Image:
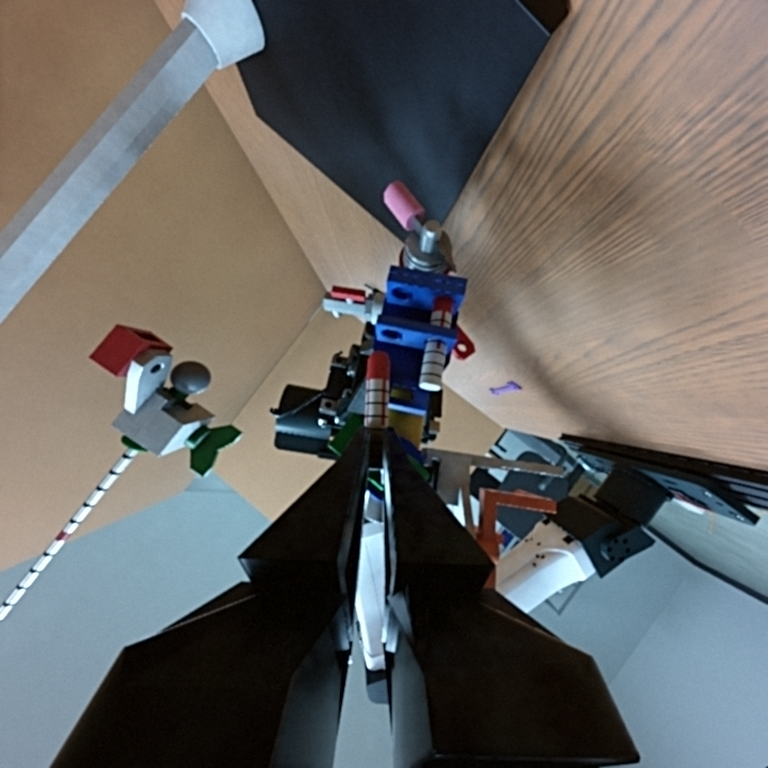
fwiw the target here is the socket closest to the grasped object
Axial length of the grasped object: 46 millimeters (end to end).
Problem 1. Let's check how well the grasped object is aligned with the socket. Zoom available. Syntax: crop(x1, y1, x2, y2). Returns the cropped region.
crop(300, 290, 460, 450)
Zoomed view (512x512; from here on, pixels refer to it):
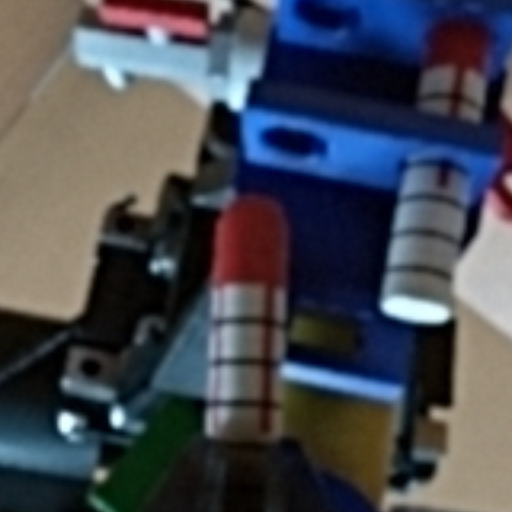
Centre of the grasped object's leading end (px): (253, 203)
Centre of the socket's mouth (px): (295, 144)
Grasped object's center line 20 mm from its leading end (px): (247, 355)
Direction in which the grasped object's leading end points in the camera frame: [0.03, -0.98, 0.21]
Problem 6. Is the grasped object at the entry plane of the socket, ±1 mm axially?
No
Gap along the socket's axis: 1.2 cm
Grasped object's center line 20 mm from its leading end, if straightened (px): (219, 351)
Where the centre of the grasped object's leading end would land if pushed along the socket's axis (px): (272, 120)
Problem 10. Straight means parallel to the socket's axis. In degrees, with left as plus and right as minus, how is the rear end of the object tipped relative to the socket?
-10°
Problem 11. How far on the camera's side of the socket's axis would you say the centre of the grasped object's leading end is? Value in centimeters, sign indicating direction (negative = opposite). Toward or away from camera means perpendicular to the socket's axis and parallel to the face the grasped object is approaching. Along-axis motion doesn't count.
+0.6
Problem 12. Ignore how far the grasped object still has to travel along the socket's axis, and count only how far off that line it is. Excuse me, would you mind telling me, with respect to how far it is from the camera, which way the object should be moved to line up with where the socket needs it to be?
Farther from the camera
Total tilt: 10°
